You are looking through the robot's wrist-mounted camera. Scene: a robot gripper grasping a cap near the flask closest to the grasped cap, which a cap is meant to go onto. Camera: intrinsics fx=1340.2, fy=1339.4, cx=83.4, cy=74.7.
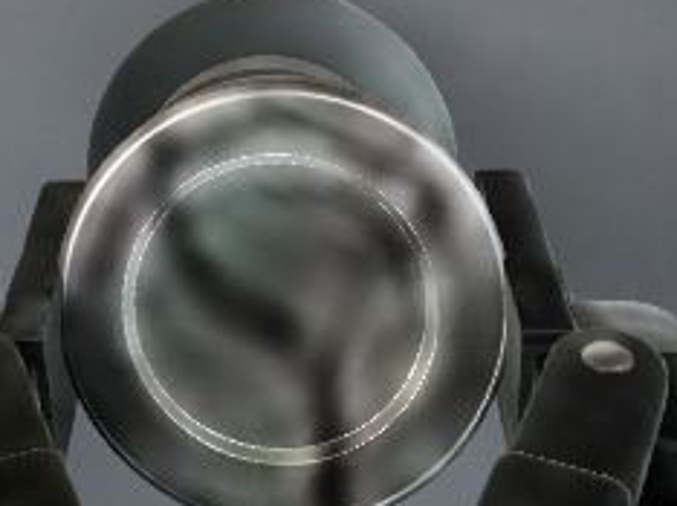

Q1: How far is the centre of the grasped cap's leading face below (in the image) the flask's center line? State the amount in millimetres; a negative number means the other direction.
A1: 2.5
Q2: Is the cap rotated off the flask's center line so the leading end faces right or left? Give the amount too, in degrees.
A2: 0°
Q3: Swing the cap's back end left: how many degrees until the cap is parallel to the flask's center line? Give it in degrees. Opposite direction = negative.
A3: 0
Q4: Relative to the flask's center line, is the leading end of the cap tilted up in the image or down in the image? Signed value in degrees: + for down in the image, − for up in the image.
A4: 3
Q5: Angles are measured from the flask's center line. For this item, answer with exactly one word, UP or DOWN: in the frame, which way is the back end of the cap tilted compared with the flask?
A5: UP
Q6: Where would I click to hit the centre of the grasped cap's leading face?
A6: (278, 274)
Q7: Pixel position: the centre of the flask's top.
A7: (266, 218)
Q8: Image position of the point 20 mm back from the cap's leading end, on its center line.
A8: (277, 304)
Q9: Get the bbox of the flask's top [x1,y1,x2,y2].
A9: [116, 68, 419, 365]
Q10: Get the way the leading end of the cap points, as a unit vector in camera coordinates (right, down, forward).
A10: [0.15, -0.04, 0.99]
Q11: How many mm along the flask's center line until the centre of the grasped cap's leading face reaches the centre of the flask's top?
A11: Can't tell exactly from nearly end-on: probably 18 to 41 mm. A look from the side would help.
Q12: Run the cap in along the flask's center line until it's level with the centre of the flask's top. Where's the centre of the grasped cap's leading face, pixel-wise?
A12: (279, 233)
